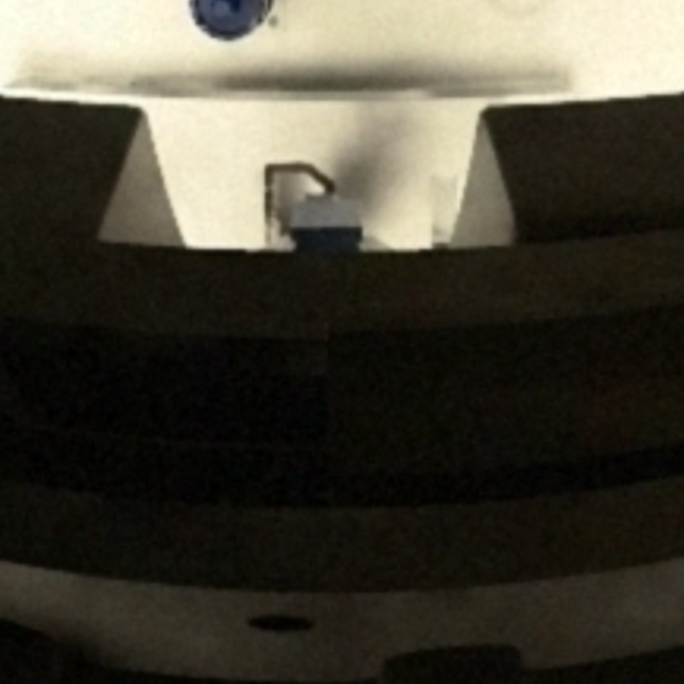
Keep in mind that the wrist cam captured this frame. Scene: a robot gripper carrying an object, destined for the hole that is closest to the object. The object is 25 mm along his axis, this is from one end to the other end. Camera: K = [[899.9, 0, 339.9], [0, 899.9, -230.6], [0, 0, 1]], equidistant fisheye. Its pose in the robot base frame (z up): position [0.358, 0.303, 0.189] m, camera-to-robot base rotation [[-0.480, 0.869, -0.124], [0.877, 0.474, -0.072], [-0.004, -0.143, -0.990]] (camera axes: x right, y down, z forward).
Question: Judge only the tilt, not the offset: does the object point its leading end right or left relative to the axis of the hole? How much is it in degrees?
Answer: left, 1 deg
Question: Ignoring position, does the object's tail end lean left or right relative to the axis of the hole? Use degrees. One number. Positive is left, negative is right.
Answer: -1
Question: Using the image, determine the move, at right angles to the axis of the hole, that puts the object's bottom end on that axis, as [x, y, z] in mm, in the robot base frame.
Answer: [1.2, -6.0, 0.0]
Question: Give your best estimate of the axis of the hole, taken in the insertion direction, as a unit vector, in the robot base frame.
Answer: [0.00, 0.00, -1.00]
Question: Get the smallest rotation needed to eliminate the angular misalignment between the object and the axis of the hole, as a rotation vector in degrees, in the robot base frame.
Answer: [0, 2, 0]
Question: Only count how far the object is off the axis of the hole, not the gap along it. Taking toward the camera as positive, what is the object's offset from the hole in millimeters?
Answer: -1 mm
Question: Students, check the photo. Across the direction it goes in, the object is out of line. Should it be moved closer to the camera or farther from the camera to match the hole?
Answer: Closer
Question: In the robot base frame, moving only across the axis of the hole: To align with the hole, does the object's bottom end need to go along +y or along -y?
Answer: -y
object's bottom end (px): [328, 234]
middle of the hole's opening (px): [299, 214]
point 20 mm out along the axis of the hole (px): [294, 251]
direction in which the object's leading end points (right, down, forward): [-0.01, 0.17, 0.99]
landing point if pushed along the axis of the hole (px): [328, 223]
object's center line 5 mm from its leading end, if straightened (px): [327, 243]
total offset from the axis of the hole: 6 mm
